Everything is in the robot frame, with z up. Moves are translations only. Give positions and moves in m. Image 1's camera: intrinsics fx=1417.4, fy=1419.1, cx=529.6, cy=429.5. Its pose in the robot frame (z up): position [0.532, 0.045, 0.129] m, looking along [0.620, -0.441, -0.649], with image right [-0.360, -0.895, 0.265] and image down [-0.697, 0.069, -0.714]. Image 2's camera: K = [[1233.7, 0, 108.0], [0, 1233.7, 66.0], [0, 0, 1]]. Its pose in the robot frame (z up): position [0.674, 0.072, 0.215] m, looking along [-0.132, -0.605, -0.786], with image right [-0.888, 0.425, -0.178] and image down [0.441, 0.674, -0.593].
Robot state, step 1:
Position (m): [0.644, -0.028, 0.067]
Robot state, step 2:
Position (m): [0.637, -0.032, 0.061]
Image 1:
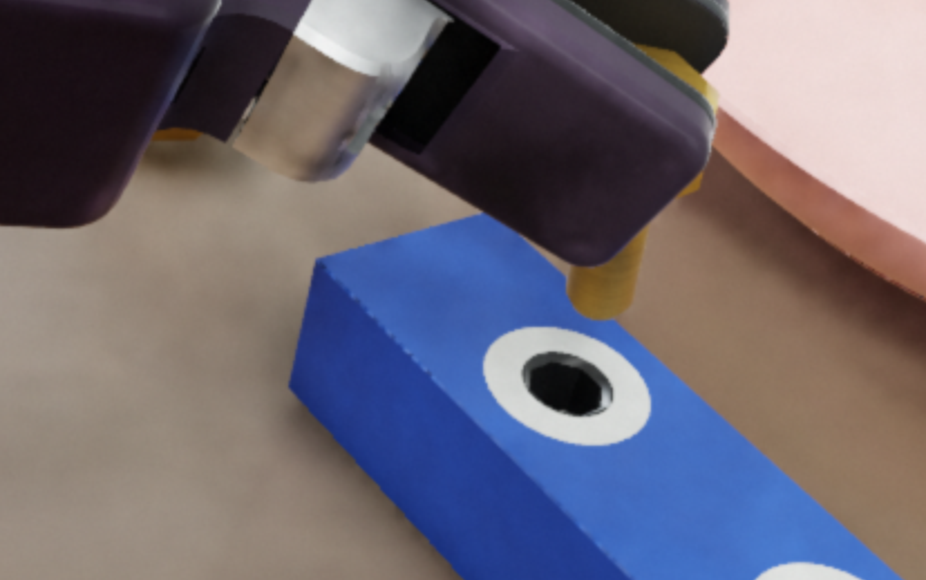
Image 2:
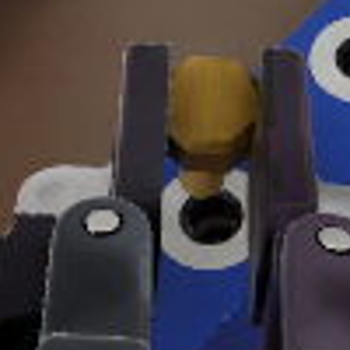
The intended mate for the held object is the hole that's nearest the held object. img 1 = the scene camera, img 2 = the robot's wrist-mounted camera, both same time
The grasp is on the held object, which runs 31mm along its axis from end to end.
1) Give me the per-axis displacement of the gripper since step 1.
[-0.007, -0.004, -0.006]

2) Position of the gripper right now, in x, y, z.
[0.637, -0.032, 0.061]
